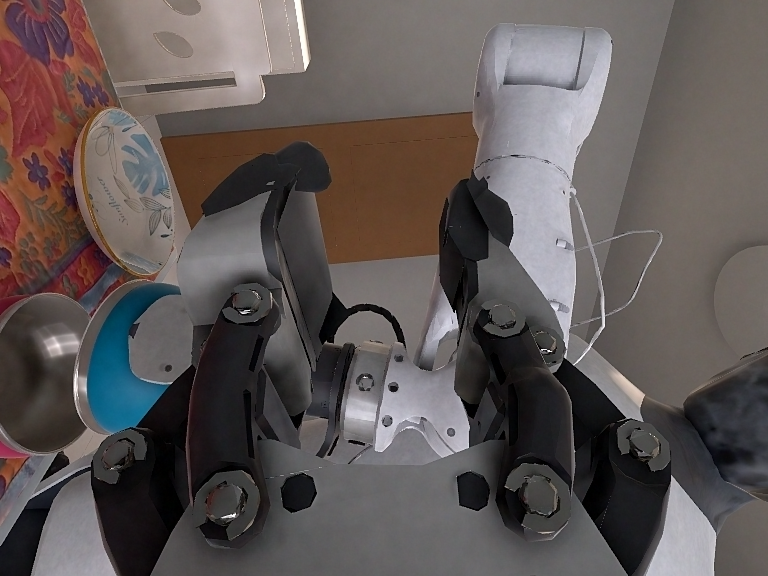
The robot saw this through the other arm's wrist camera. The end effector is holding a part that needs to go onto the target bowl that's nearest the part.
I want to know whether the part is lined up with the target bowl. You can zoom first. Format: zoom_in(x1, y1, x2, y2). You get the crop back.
zoom_in(0, 190, 370, 560)
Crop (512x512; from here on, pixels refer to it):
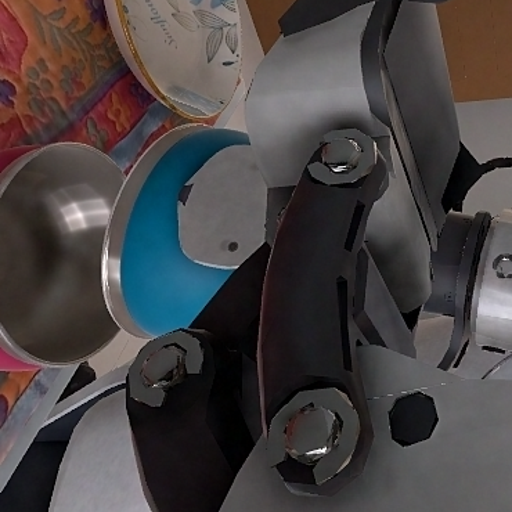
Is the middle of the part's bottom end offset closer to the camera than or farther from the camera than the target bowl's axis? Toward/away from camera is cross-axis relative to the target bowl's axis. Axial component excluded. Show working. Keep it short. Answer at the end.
Leading end at (181, 227), target bowl at (79, 250)
Gap along the axis ≈ 50.4 mm
Pushed straight on, it lands at (92, 236)
Its miss has a component of 13.4 px farther from the camera
Scale that way ≈ 1.26 px/mm
Offset = 13.4 / 1.26 = 10.6 mm
So: farther
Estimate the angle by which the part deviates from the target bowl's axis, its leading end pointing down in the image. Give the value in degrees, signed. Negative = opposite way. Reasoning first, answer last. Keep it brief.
Leading end at (181, 227)
10 mm back along its center line: (197, 230)
If it were straight, that would be at (198, 226)
The difference has a component of 4.1 px down in the image
At about 1.75 px/mm, that's 4.1 / 1.75 = 2.3 mm
Its back end leans asin(2.3 / 10) = 13° that way, so its leading end points up in the image
So: -13
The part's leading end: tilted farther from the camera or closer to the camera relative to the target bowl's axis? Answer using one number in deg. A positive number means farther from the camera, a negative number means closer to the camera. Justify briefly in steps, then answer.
Leading end at (181, 227)
10 mm back along its center line: (197, 230)
If it were straight, that would be at (198, 226)
The difference has a component of 0.4 px closer to the camera
At about 0.92 px/mm, that's 0.4 / 0.92 = 0.4 mm
Its back end leans asin(0.4 / 10) = 2° that way, so its leading end points farther from the camera
So: 2
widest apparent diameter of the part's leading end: 224 px
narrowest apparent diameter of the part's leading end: 125 px
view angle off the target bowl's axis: 55 degrees
